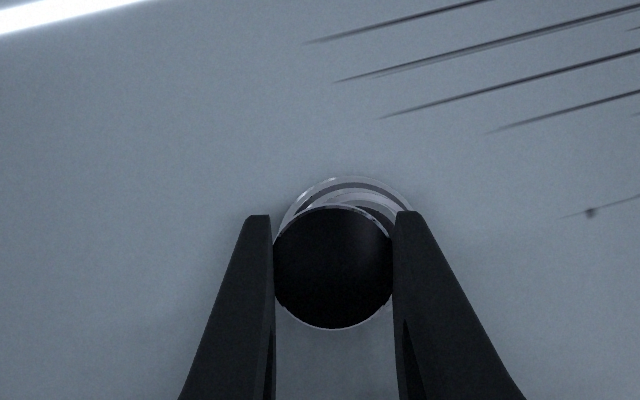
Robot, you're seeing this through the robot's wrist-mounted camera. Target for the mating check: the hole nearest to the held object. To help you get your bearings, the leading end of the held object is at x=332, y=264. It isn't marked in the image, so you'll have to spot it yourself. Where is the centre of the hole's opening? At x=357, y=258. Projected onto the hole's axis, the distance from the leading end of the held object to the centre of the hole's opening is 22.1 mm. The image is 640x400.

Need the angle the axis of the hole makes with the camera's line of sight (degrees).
18°

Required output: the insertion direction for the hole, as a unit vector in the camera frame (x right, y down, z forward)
[-0.13, -0.17, 0.98]

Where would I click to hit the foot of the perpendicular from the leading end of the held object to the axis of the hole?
x=382, y=291

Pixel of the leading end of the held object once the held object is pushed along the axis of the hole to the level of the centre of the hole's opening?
x=314, y=234

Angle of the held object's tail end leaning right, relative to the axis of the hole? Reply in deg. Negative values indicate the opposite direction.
-6

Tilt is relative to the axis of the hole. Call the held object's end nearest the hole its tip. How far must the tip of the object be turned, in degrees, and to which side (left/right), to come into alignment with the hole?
6 degrees, left

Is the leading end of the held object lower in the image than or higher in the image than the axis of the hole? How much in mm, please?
higher, 4.9 mm

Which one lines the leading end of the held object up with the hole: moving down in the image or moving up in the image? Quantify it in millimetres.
down, 4.9 mm

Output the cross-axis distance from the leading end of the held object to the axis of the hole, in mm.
9.5 mm

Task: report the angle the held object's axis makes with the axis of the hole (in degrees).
6°
